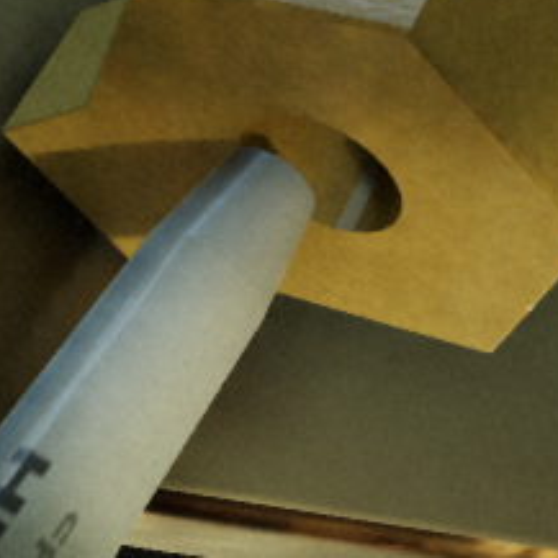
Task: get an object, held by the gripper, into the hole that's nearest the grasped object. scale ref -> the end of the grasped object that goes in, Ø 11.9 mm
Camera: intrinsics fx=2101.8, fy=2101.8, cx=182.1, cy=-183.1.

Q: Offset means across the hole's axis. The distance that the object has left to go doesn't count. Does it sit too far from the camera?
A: Yes.

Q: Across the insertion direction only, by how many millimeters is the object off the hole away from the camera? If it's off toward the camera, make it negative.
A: +3.0 mm

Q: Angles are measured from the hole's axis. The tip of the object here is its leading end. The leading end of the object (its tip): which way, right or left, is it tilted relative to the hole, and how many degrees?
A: Right, 5.1°

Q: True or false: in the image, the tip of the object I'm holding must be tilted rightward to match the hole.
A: False

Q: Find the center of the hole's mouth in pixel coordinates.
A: (319, 174)

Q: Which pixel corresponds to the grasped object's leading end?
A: (272, 181)

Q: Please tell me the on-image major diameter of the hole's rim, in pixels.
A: 179

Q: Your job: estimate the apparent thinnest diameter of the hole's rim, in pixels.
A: 91

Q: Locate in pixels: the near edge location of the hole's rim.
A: (343, 132)

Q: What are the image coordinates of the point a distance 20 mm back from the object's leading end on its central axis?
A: (154, 349)

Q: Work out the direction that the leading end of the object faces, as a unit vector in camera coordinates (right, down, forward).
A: [0.53, -0.62, 0.58]

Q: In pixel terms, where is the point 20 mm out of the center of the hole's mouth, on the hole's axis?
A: (221, 354)

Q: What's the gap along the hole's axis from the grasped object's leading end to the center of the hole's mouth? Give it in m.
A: 0.0013 m

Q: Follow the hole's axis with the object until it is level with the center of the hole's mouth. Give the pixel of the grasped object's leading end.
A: (278, 170)

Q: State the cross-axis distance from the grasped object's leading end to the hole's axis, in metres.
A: 0.0045
